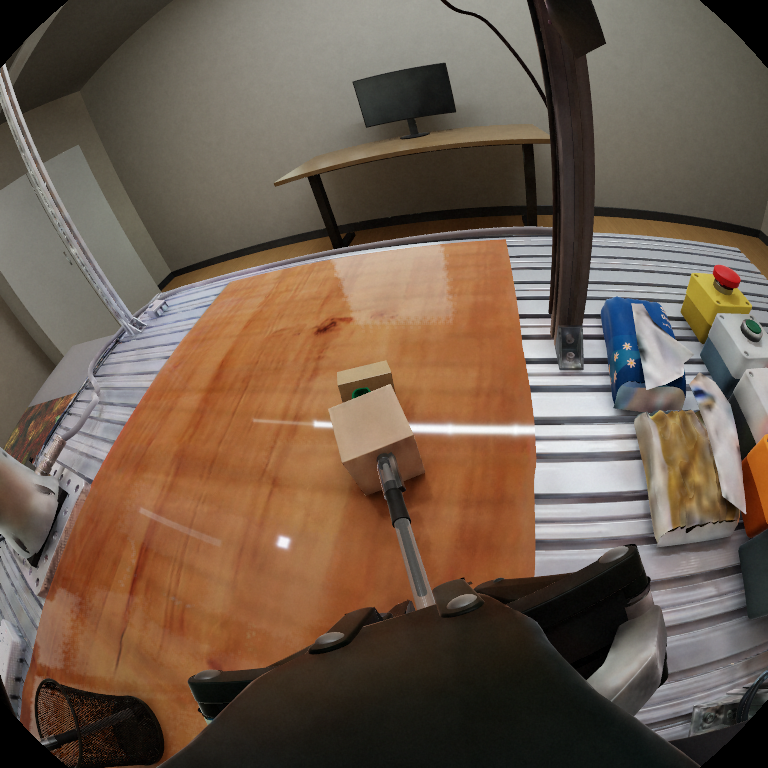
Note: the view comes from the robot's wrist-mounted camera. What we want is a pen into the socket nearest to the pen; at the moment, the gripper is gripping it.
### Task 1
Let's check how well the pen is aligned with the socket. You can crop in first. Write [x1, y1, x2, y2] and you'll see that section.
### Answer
[270, 350, 460, 540]
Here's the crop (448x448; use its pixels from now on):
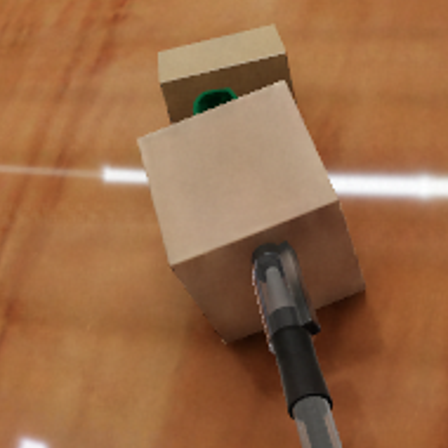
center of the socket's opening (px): (215, 106)
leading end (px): (271, 254)
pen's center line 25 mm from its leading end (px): (285, 304)
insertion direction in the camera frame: [-0.14, -0.41, 0.90]
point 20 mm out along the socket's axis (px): (220, 128)
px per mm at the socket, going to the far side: 2.2
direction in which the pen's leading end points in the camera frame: [-0.16, -0.41, 0.90]
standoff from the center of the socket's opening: 98 mm
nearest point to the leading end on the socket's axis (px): (243, 242)
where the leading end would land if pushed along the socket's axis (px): (236, 116)
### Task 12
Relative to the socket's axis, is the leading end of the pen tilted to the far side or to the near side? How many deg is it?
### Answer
0 deg
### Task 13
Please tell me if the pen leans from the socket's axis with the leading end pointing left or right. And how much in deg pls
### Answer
1 deg left
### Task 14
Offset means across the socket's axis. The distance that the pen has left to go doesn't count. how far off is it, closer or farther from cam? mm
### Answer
farther, 7 mm
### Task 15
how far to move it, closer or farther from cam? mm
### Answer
closer, 7 mm
